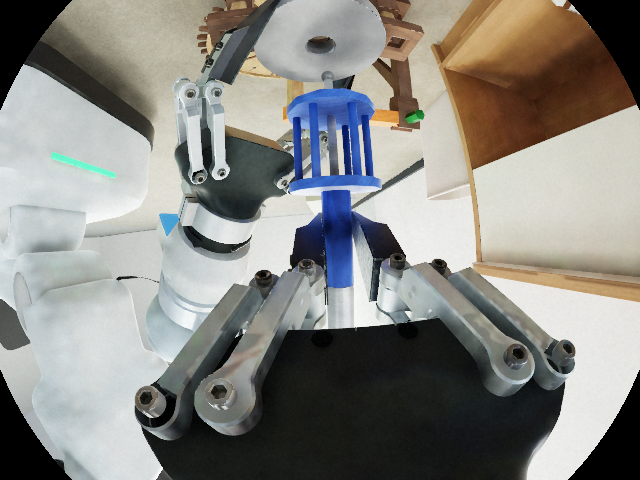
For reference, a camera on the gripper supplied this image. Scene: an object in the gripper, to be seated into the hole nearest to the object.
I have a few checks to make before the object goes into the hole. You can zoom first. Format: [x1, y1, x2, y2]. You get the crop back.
[290, 10, 390, 110]
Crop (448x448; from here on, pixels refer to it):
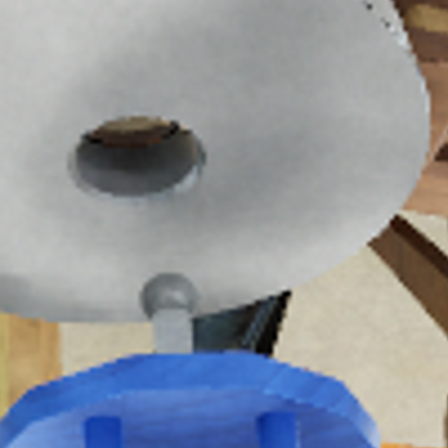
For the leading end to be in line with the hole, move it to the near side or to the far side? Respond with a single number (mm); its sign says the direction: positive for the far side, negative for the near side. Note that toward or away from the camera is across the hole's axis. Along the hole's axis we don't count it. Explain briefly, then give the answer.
Leading end at (167, 276), hole at (136, 162)
Gap along the axis ≈ 15.0 mm
Pushed straight in, it lands at (158, 203)
Its miss has a component of 43.4 px to the far side
Scale that way ≈ 4.63 px/mm
Offset = 43.4 / 4.63 = 9.4 mm
Answer: -9.4
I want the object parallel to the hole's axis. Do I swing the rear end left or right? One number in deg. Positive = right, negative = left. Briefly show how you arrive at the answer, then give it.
Leading end at (167, 276)
20 mm back along its center line: (177, 396)
If it were straight, that would be at (181, 388)
The difference has a component of 5.1 px left
At about 7.76 px/mm, that's 5.1 / 7.76 = 0.7 mm
Its rear end leans asin(0.7 / 20) = 2° that way, so its leading end points right
Answer: 2
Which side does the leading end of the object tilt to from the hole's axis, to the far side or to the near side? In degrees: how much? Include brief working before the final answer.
If it were straight, the object would be seen about 50° from end-on
It's seen about 56° from end-on
Its rear end leans 56 - 50 = 6° to the far side, so its leading end points to the near side
Answer: Near side, 6°
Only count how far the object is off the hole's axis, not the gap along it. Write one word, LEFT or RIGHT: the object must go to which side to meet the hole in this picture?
LEFT
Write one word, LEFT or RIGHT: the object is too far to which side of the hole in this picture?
RIGHT
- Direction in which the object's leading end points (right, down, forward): [-0.05, -0.99, -0.11]
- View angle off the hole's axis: 44°
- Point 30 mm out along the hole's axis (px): (155, 319)
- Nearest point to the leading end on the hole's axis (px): (145, 235)
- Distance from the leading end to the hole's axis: 9.6 mm
